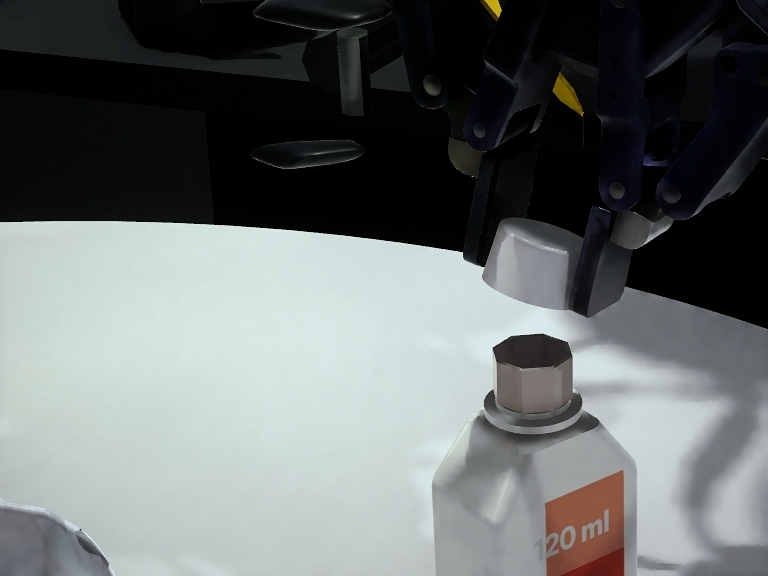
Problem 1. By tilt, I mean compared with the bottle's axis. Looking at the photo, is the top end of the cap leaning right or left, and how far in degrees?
Right, 18°

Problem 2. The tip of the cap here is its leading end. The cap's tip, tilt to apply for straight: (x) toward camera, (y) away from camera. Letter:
y
